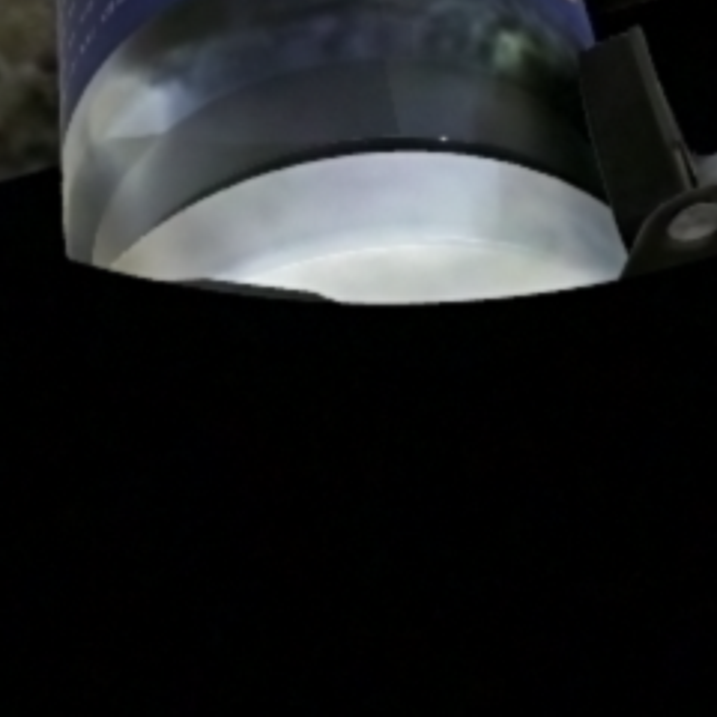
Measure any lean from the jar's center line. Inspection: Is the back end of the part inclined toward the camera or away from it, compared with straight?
The back end is inclined 3.4° toward the camera.
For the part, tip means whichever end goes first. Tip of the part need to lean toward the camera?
Yes
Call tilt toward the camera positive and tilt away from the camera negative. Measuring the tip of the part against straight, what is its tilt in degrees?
-3.4°
